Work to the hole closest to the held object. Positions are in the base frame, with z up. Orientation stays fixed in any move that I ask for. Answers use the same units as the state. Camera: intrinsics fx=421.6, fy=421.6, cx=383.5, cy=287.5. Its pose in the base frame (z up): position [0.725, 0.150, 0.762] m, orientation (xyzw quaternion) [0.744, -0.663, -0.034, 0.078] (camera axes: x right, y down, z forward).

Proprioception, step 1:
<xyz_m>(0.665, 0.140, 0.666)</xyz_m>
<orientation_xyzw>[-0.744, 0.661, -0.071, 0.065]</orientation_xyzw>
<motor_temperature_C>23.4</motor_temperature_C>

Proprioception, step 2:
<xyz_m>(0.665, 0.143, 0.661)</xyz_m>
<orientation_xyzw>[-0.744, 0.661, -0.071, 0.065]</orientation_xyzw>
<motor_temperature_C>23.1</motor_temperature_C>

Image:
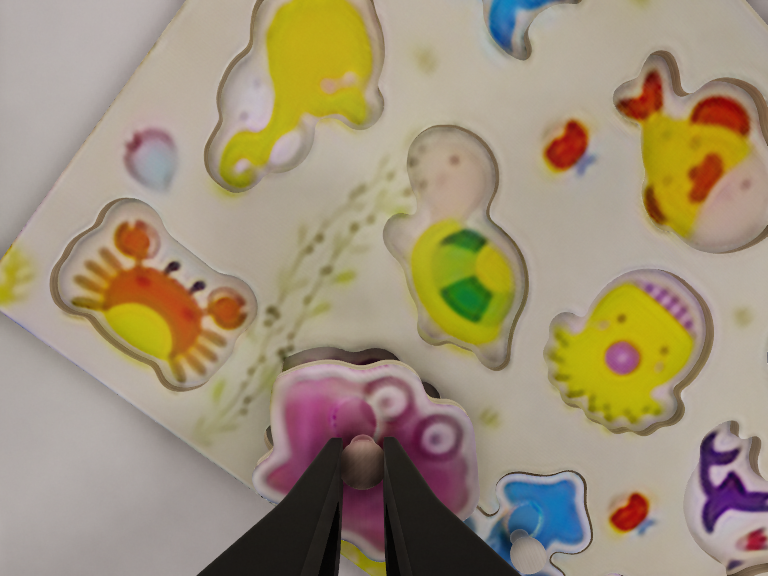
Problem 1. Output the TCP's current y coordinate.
0.143
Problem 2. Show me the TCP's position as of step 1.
(0.665, 0.140, 0.666)
